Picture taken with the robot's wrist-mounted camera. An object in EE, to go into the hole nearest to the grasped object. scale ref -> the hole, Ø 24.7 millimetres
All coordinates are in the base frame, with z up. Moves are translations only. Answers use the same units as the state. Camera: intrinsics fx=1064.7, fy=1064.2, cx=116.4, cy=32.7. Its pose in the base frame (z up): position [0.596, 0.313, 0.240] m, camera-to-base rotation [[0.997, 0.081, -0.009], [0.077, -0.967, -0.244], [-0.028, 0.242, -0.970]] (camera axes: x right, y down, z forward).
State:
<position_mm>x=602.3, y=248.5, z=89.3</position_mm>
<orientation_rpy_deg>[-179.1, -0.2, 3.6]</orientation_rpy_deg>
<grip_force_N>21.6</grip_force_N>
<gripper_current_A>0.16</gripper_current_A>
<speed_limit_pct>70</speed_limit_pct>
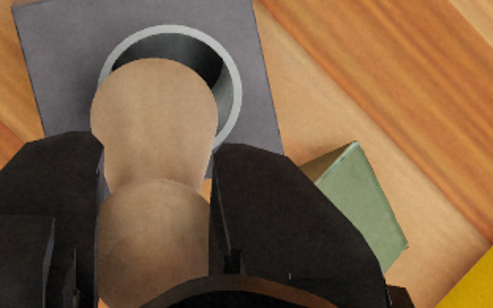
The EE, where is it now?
x=602.3, y=248.5, z=89.3
